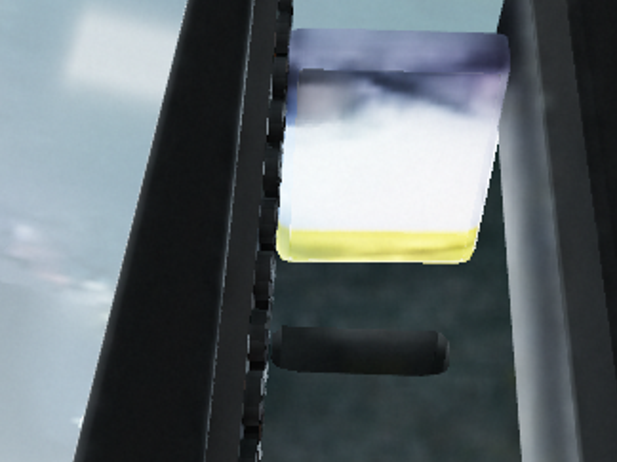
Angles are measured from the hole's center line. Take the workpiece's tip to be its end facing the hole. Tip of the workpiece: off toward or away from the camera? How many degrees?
Away, 2°
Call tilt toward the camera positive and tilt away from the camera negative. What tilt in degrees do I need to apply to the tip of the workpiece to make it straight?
+2°
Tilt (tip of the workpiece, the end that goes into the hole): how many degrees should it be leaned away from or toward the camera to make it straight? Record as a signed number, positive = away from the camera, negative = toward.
-2°
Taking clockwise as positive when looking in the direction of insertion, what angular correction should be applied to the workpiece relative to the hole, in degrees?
2°
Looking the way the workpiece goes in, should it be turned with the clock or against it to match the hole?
With it
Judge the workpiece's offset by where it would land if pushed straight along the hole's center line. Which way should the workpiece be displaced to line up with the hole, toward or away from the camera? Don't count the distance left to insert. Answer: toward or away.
away
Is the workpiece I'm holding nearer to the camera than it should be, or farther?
It's nearer than it should be.
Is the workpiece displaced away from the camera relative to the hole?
No
